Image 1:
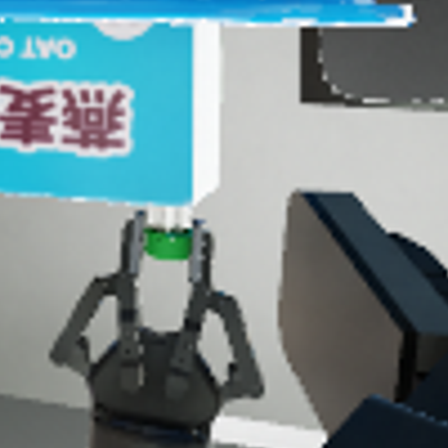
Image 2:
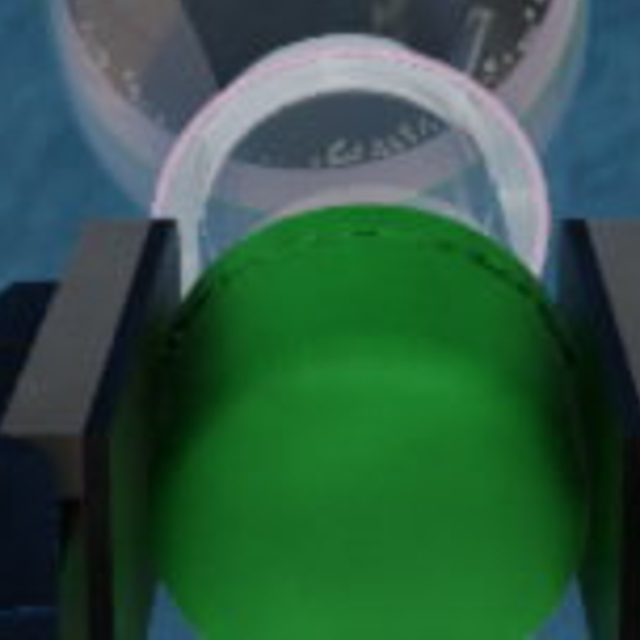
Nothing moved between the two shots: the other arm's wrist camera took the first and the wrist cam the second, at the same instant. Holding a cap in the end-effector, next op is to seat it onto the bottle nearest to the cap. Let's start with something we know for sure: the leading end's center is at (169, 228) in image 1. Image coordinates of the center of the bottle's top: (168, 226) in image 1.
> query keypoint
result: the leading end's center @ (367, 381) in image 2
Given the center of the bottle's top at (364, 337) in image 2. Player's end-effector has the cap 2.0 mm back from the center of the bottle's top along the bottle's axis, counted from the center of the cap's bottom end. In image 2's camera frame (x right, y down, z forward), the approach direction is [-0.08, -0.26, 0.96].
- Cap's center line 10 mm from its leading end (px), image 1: (167, 244)
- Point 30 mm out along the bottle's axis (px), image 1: (168, 274)
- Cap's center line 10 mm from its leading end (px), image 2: (367, 470)
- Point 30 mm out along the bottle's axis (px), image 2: (398, 597)
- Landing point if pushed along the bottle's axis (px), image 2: (365, 367)
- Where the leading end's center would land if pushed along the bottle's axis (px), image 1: (169, 225)

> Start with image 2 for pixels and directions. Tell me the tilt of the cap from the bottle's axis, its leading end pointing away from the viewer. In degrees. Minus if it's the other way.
-4.4

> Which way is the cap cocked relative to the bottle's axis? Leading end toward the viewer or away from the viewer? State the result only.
Toward

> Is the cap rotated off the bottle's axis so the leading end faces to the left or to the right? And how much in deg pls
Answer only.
4.4° right

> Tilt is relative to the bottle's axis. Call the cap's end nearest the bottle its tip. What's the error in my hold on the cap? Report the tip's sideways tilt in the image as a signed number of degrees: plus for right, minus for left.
4.4°

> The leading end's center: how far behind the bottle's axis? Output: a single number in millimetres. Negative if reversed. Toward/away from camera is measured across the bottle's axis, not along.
2.4

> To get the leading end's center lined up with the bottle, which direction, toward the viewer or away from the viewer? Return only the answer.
Toward

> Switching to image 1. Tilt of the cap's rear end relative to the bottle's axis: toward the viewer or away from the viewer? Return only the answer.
Away

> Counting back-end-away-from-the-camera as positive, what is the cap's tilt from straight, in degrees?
5.1 degrees
